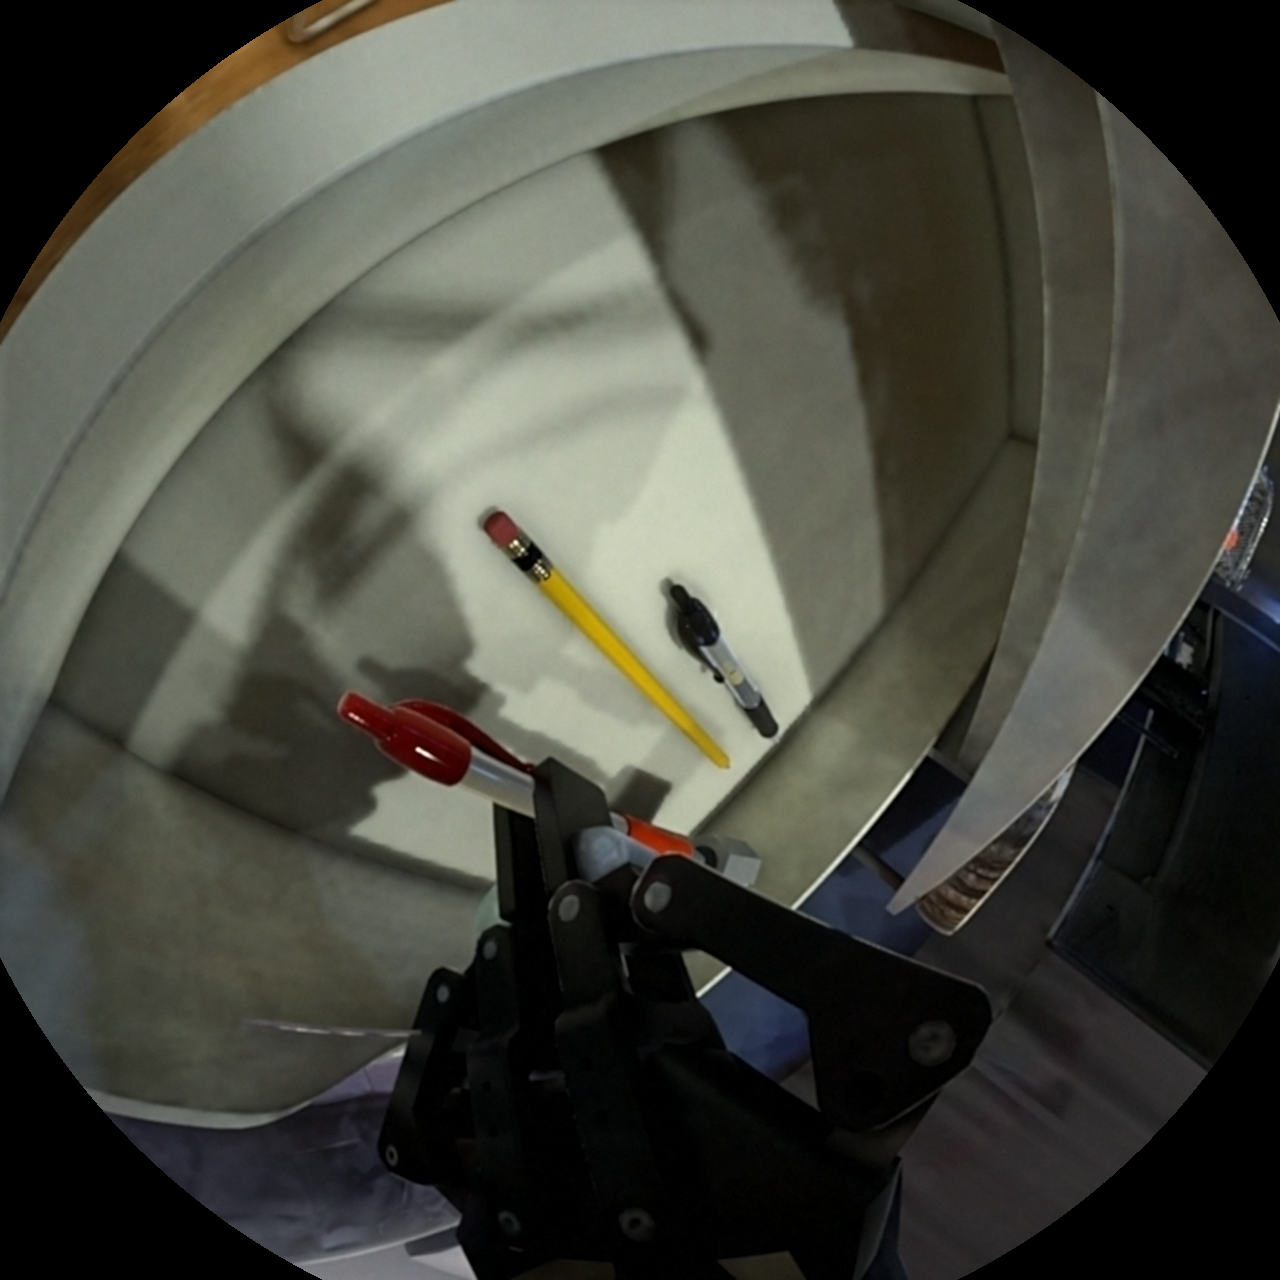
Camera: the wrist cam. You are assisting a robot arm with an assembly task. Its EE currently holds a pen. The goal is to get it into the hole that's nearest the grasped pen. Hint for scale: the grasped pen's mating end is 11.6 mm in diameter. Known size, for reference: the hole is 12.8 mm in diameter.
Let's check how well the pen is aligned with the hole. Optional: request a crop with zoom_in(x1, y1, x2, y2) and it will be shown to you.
zoom_in(640, 790, 750, 900)
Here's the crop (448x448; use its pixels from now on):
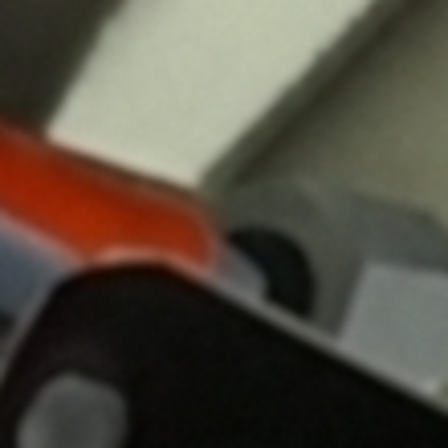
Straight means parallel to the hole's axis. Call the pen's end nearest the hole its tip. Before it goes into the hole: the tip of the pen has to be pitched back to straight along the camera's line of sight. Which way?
Away from the lens
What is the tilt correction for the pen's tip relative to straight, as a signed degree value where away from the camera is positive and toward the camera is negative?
+4°
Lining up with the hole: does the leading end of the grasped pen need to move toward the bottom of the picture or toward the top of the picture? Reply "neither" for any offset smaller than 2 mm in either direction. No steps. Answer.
neither
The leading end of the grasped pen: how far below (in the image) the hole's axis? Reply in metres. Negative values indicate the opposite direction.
0.000
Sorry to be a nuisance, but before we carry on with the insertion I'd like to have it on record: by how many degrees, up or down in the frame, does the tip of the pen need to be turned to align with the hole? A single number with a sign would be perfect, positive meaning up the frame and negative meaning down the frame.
+5°
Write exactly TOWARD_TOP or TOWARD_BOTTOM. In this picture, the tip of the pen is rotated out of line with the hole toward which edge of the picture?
TOWARD_BOTTOM
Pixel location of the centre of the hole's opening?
[254, 289]
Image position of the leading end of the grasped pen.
[245, 289]
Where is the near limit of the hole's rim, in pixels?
[315, 297]
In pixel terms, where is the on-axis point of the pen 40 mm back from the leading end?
[16, 209]
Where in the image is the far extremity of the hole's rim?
[194, 281]
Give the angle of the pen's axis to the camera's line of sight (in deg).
29 degrees
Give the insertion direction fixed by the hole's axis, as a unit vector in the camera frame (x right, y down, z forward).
[0.51, 0.44, 0.74]
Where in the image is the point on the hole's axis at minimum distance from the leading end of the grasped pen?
[248, 288]
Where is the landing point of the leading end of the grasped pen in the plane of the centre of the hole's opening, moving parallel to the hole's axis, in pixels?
[251, 290]
